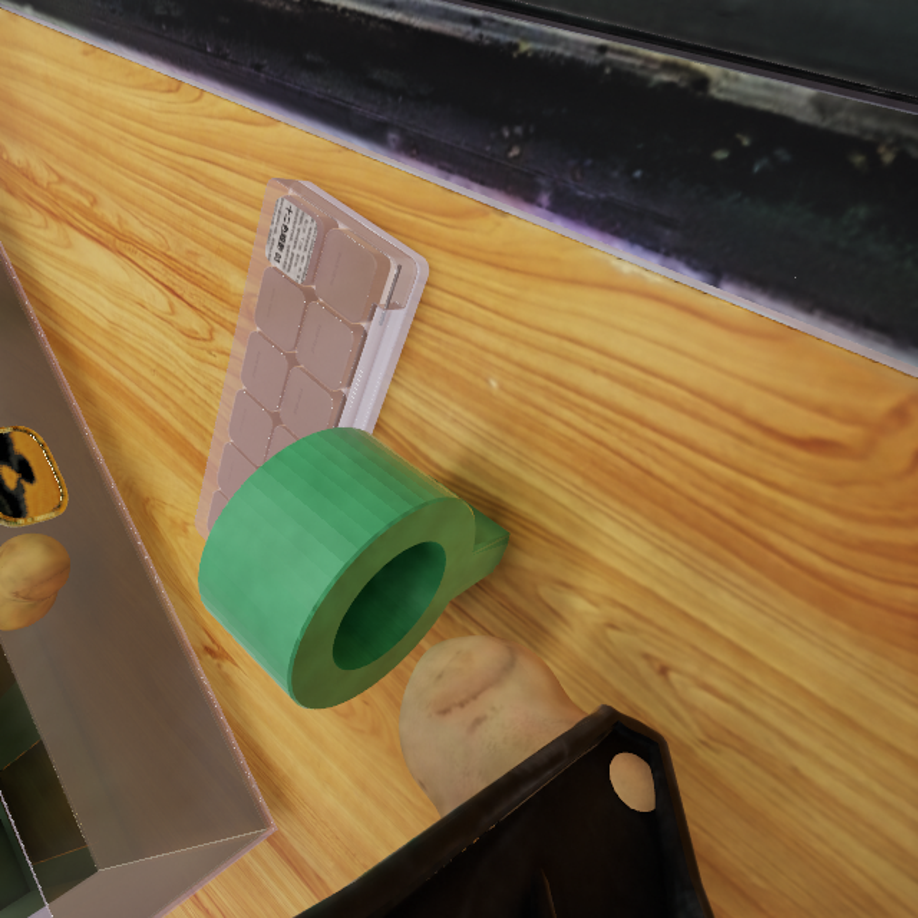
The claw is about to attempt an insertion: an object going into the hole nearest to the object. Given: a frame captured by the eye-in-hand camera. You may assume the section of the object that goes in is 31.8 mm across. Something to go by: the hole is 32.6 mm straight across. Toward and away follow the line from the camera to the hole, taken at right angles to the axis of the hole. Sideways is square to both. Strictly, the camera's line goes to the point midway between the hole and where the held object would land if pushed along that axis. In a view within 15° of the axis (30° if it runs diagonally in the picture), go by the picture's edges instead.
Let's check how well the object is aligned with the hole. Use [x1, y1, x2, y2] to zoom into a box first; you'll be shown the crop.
[300, 430, 640, 770]
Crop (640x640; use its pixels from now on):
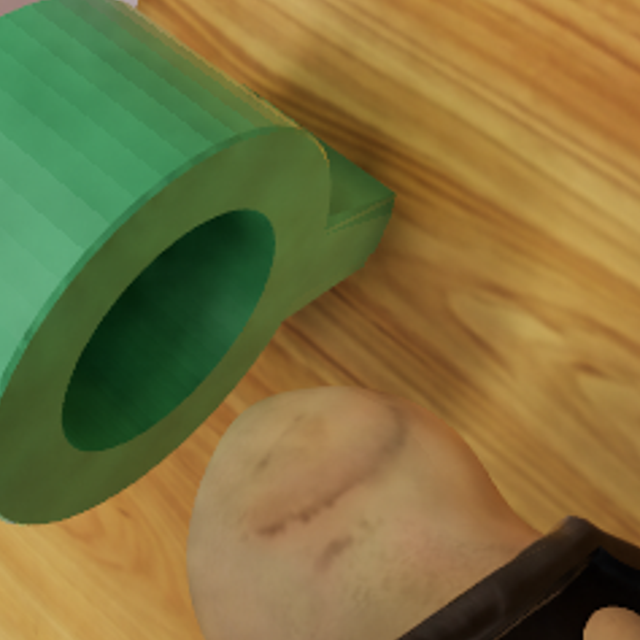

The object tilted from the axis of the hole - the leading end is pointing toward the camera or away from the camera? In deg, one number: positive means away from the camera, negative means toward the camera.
10.0
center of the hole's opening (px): x=175, y=331
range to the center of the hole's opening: 15.1 cm
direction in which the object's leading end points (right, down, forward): [-0.54, -0.56, 0.63]
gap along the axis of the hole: 13.0 mm
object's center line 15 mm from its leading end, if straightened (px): x=356, y=508
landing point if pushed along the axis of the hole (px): x=167, y=343
